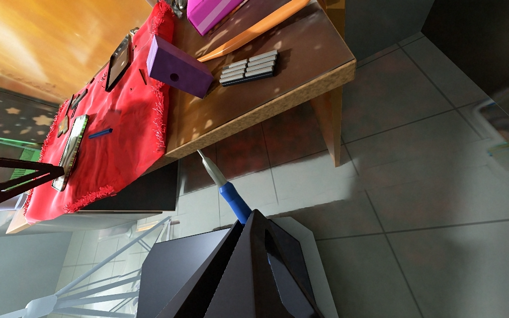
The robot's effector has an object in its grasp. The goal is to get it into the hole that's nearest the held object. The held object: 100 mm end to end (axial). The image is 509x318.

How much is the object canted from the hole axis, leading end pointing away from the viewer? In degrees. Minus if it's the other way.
-34

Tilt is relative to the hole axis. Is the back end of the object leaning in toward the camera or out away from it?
away

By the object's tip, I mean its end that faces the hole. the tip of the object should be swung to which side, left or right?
right

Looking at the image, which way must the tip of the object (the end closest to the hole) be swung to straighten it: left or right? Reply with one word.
right
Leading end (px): (198,149)
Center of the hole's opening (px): (174,77)
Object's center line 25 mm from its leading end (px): (221,181)
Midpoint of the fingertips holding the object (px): (252,219)
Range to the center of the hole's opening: 17.6 cm
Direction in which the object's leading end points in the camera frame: [-0.55, -0.82, -0.13]
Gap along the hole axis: 93.7 mm
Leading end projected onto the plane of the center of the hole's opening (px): (174,77)
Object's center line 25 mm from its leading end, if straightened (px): (209,183)
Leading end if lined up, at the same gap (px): (198,149)
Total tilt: 38°
